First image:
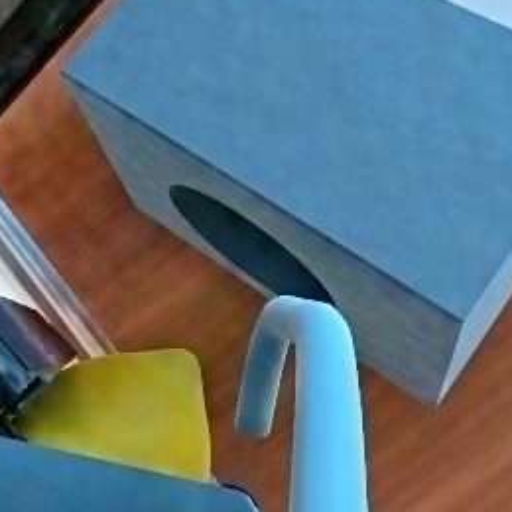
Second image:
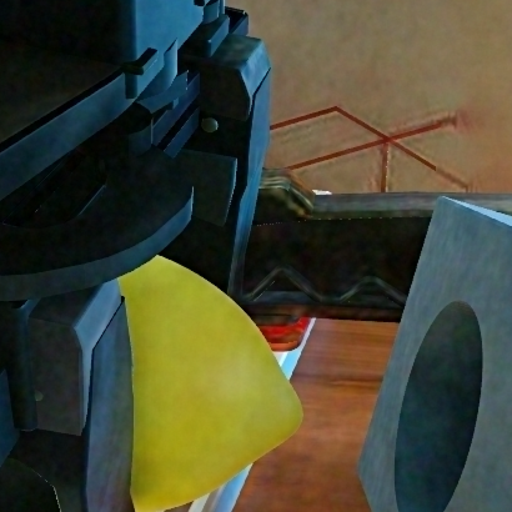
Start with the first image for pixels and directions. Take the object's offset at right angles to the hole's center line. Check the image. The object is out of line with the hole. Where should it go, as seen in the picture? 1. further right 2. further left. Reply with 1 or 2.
2

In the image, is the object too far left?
No

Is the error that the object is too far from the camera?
Yes

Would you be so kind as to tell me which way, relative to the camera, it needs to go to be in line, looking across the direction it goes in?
Toward the camera

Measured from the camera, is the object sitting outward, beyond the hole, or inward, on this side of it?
Outward
